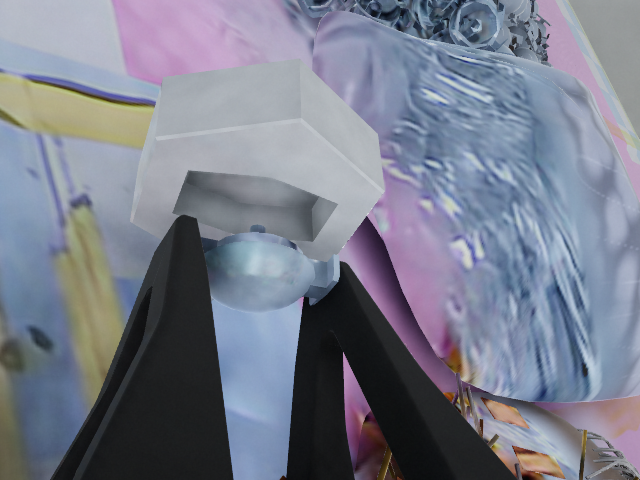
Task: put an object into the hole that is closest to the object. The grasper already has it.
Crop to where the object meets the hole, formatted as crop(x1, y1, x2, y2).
crop(120, 70, 430, 380)
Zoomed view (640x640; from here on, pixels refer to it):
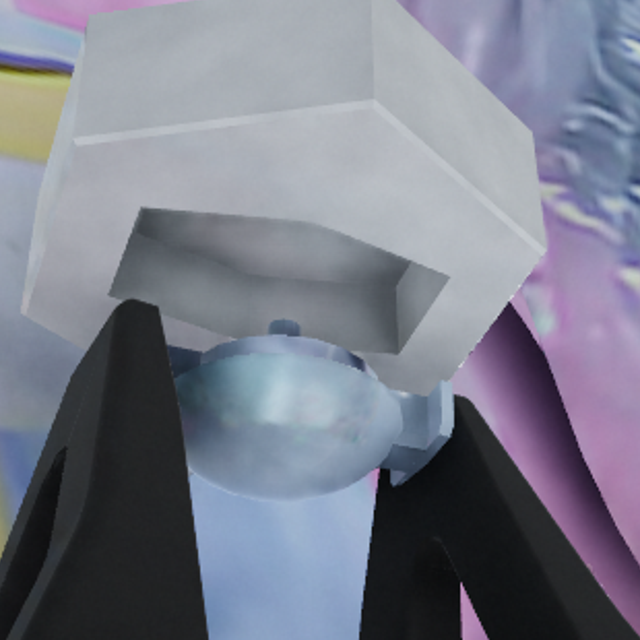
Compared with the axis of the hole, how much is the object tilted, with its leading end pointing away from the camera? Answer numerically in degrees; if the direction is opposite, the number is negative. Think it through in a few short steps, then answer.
If it were straight, the object would be seen about 54° from end-on
It's seen about 56° from end-on
Its back end leans 56 - 54 = 2° away from the camera, so its leading end points towards the camera
=> -2
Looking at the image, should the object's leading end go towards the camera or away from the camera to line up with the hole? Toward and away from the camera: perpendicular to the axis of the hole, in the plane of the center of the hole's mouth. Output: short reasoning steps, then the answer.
Leading end at (284, 328), hole at (279, 286)
Gap along the axis ≈ 6.9 mm
Pushed straight in, it lands at (284, 277)
Its miss has a component of 9.1 px towards the camera
Scale that way ≈ 5.73 px/mm
Offset = 9.1 / 5.73 = 1.6 mm
=> Away
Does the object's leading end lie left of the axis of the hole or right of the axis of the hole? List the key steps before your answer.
Leading end at (284, 328), hole at (279, 286)
Gap along the axis ≈ 6.9 mm
Pushed straight in, it lands at (284, 277)
Its miss has a component of 5.7 px right
Scale that way ≈ 9.28 px/mm
Offset = 5.7 / 9.28 = 0.6 mm
=> Right
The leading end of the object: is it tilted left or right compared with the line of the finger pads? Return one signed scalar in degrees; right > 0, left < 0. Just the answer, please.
1
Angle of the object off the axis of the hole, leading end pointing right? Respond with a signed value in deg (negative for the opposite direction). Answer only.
1
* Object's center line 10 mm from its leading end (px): (280, 410)
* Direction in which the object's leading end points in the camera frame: [-0.01, -0.84, 0.54]
